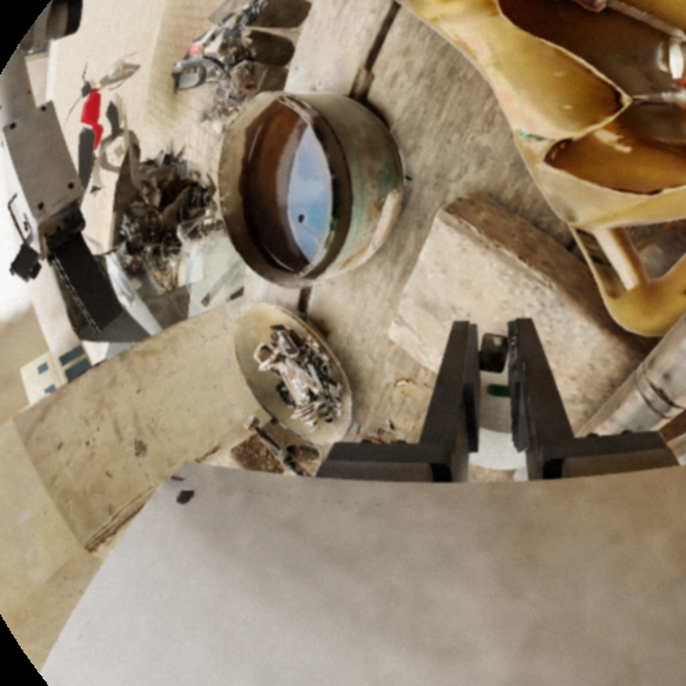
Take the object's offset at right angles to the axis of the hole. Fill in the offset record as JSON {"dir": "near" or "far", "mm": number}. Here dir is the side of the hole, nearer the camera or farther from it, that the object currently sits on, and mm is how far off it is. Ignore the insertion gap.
{"dir": "near", "mm": 2}
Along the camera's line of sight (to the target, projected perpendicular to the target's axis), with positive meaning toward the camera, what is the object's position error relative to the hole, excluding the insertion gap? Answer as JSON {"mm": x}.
{"mm": 2}
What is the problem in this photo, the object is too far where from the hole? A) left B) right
A
